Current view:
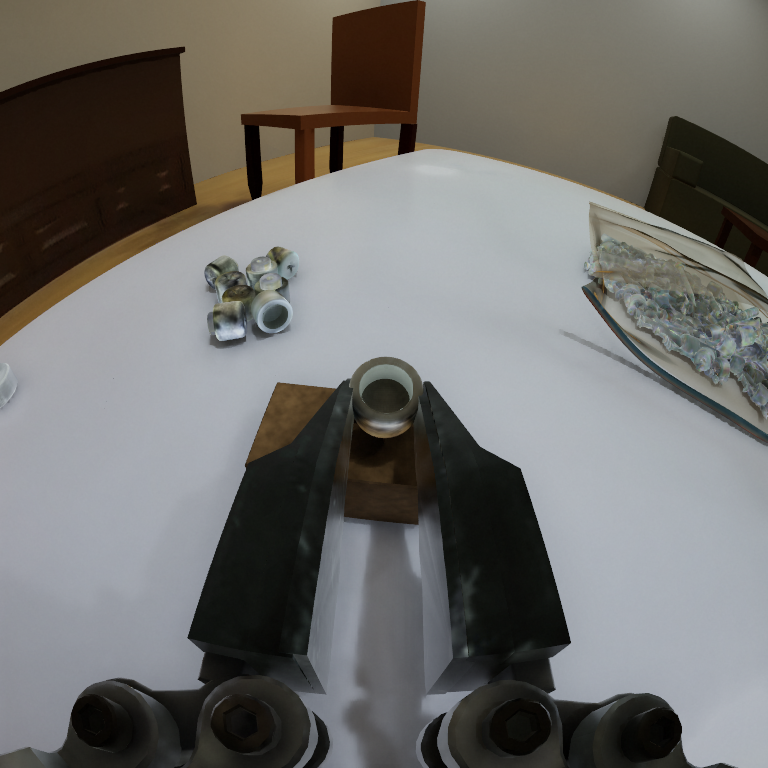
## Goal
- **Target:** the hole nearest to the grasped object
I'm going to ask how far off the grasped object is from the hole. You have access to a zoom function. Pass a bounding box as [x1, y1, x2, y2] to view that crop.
[290, 320, 500, 530]
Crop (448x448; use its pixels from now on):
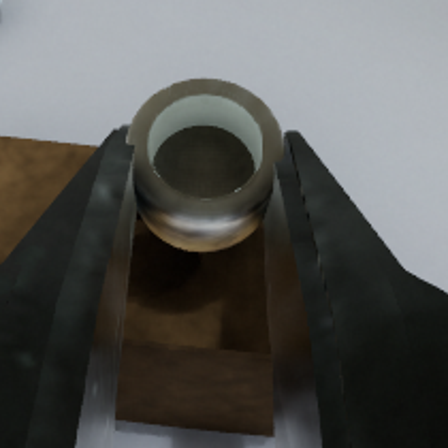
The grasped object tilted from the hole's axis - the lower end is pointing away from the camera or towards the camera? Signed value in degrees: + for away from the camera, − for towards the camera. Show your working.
Lower end at [202, 191]
10 mm back along its center line: [205, 152]
If it were straight, that would be at [207, 124]
The difference has a component of 24.1 px towards the camera
At about 7.41 px/mm, that's 24.1 / 7.41 = 3.3 mm
Its rear end leans asin(3.3 / 10) = 19° that way, so its lower end points away from the camera
So: 19
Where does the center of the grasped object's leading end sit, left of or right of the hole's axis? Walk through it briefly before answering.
Lower end at [202, 191], hole at [134, 236]
Gap along the axis ≈ 6.2 mm
Pushed straight in, it lands at [199, 228]
Its miss has a component of 65.0 px right
Scale that way ≈ 8.98 px/mm
Offset = 65.0 / 8.98 = 7.2 mm
So: right
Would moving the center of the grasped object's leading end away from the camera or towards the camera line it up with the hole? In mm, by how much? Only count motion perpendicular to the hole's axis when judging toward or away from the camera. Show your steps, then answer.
Lower end at [202, 191], hole at [134, 236]
Gap along the axis ≈ 6.2 mm
Pushed straight in, it lands at [199, 228]
Its miss has a component of 10.5 px away from the camera
Scale that way ≈ 7.07 px/mm
Offset = 10.5 / 7.07 = 1.5 mm
So: 1.5 mm towards
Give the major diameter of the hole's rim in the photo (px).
143
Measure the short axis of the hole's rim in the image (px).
113
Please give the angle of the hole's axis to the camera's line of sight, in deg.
38
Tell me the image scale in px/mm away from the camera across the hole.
7.1
